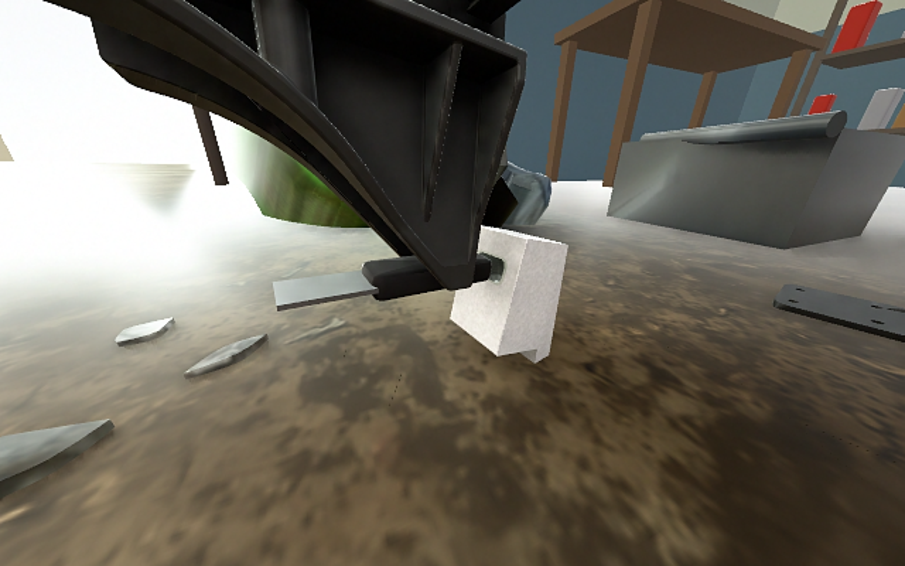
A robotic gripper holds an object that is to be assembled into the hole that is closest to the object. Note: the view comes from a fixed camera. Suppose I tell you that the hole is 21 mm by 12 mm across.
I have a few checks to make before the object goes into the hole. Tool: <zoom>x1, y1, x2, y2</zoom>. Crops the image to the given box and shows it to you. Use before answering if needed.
<zoom>340, 110, 570, 340</zoom>
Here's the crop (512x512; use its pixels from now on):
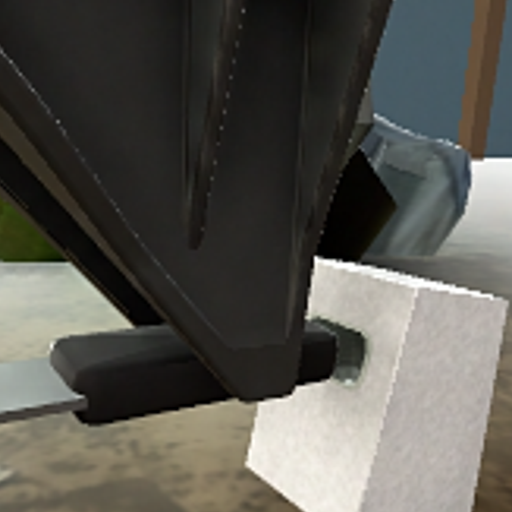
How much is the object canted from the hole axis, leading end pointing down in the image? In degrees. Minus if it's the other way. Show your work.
Leading end at [315, 342]
50 mm back along its center line: [94, 377]
If it were straight, that would be at [95, 326]
The difference has a component of 50.5 px down in the image
At about 5.75 px/mm, that's 50.5 / 5.75 = 8.8 mm
Its rear end leans asin(8.8 / 50) = 10° that way, so its leading end points up in the image
=> -10
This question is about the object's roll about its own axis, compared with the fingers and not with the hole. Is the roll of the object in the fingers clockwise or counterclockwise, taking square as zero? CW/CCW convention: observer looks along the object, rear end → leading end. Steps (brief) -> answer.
Across its leading end, its midline runs from [312, 363] to [318, 321]
Square in the fingers, that would run from [315, 364] to [316, 320]
So it's rolled about 10° clockwise
=> Clockwise
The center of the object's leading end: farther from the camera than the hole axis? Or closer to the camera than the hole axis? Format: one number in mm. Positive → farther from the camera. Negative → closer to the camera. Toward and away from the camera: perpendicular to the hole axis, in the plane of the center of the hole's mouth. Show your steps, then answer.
Leading end at [315, 342], hole at [332, 349]
Gap along the axis ≈ 7.6 mm
Pushed straight in, it lands at [341, 344]
Its miss has a component of 8.7 px closer to the camera
Scale that way ≈ 2.98 px/mm
Offset = 8.7 / 2.98 = 2.9 mm
=> -2.9
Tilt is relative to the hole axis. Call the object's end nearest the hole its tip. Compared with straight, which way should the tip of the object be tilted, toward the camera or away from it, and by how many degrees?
Away from the camera, 2°
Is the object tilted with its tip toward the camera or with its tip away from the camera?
It's tilted 2° with its tip toward the camera.
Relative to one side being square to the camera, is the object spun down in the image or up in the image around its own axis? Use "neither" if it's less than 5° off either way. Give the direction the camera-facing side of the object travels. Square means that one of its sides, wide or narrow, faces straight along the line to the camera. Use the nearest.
Down
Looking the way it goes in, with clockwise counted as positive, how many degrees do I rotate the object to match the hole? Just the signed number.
-5
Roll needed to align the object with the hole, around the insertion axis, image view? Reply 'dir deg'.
ccw 5
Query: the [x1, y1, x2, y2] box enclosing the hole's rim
[302, 316, 366, 384]
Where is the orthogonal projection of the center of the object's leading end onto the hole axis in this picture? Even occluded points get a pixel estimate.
[306, 348]
